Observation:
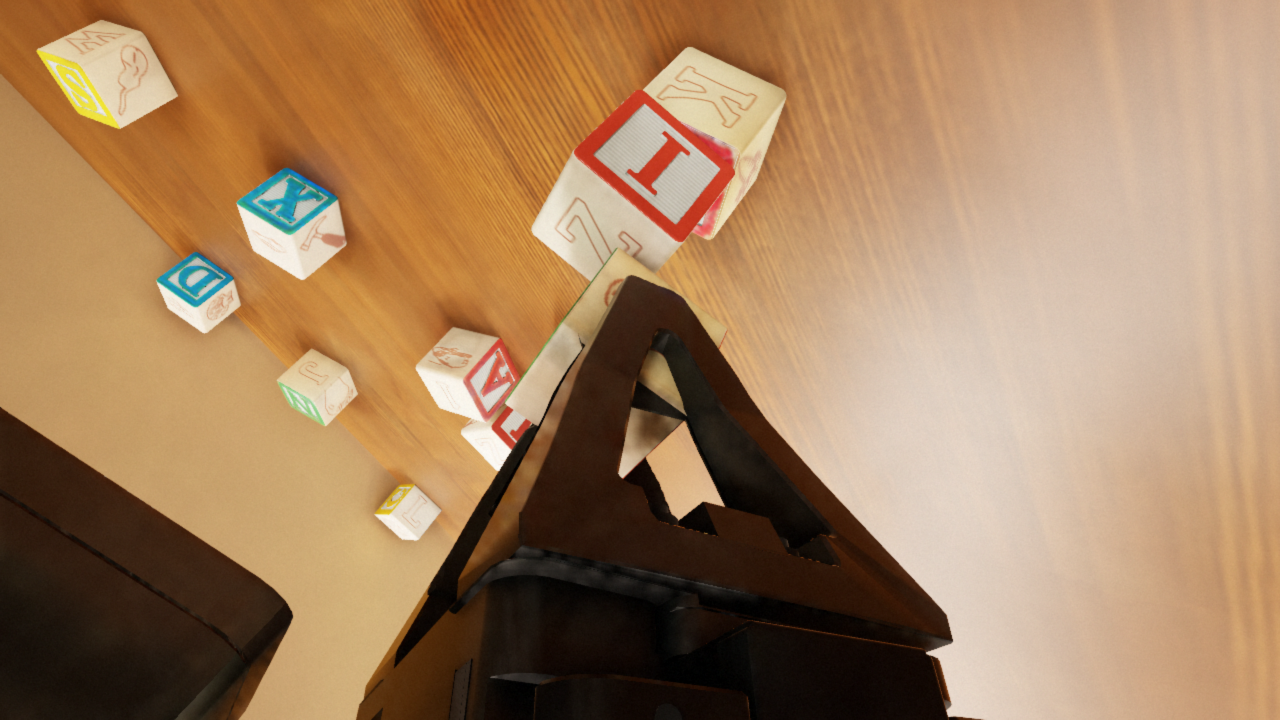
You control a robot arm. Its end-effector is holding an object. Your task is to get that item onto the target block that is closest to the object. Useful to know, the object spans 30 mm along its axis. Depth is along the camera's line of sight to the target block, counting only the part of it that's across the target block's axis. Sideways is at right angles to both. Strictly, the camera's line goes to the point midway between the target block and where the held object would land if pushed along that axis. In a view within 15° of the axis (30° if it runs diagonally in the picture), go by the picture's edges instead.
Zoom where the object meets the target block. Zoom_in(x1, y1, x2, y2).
zoom_in(470, 80, 910, 520)
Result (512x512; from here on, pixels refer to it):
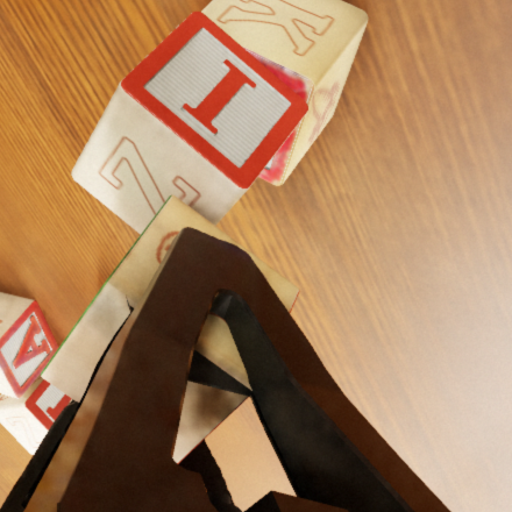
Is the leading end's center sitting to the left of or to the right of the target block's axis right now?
right
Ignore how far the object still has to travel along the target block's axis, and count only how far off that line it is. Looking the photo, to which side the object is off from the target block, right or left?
Right
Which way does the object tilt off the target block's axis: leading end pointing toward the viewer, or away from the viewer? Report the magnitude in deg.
away, 14°
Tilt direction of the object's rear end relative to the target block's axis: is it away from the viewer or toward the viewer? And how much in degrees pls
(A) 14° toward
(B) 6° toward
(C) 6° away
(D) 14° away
A
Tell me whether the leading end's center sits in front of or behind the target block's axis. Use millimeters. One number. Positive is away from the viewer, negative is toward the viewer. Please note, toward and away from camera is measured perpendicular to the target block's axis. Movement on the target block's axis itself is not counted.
7.5
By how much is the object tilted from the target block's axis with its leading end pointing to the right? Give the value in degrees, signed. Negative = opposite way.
-3
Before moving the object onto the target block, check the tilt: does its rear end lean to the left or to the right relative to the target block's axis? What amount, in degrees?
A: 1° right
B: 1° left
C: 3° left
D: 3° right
D
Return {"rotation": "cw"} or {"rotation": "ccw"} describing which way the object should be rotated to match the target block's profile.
{"rotation": "cw"}
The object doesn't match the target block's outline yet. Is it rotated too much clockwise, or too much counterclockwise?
It's rotated too much counterclockwise.
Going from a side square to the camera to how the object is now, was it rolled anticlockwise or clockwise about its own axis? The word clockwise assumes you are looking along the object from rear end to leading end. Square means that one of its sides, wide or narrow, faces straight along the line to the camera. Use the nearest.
clockwise
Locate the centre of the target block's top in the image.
(150, 183)
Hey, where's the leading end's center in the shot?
(199, 285)
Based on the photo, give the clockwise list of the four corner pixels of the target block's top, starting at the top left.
(117, 83), (246, 191), (177, 267), (67, 176)
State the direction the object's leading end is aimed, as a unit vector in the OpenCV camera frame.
[0.33, -0.59, 0.74]
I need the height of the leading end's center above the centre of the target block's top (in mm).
6.1 mm
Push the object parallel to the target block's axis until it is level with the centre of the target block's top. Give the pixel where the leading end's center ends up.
(213, 266)
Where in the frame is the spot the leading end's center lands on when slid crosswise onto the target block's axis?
(133, 202)
